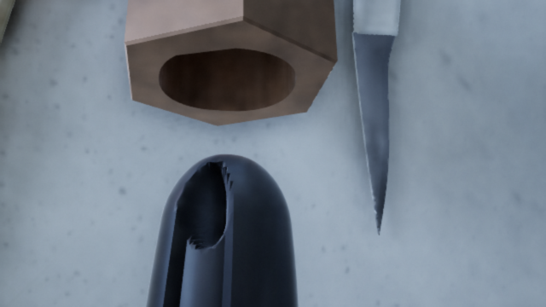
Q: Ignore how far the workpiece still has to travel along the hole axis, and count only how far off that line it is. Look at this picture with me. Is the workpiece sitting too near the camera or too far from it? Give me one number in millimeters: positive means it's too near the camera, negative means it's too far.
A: +13 mm

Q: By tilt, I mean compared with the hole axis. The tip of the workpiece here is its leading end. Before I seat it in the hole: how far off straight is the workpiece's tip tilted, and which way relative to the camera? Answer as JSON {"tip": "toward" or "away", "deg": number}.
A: {"tip": "toward", "deg": 1.6}

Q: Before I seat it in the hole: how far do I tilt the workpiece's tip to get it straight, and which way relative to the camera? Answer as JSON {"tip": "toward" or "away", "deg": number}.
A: {"tip": "away", "deg": 1.6}
